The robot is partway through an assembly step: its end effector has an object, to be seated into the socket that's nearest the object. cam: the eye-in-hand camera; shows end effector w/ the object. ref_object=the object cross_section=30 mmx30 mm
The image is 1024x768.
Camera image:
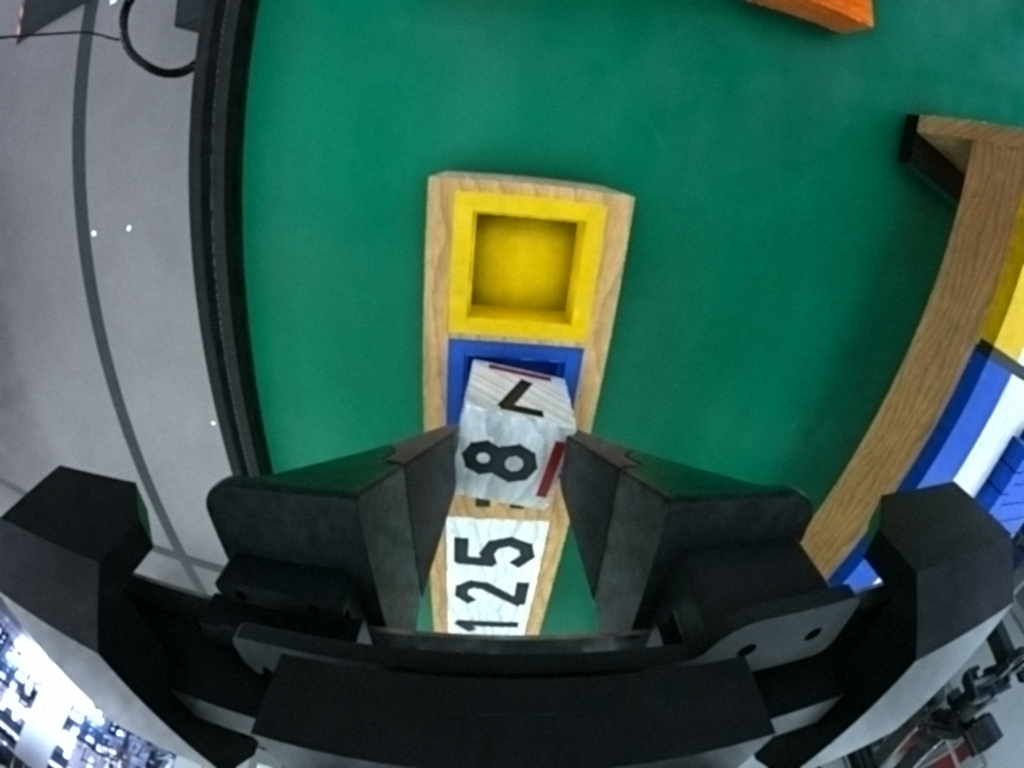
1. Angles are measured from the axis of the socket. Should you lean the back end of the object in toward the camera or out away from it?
away
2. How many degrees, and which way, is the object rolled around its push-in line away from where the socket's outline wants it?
9° clockwise.
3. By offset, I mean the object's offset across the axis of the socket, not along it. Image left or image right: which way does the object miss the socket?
Image left
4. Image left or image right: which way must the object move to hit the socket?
Image right
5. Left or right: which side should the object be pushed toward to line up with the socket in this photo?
right
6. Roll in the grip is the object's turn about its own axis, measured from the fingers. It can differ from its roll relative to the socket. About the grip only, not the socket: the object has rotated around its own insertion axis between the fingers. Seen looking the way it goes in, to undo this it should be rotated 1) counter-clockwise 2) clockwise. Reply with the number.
1
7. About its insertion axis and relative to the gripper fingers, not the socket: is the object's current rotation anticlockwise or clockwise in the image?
clockwise
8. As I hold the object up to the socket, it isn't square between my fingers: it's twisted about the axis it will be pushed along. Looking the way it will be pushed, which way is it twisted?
Clockwise
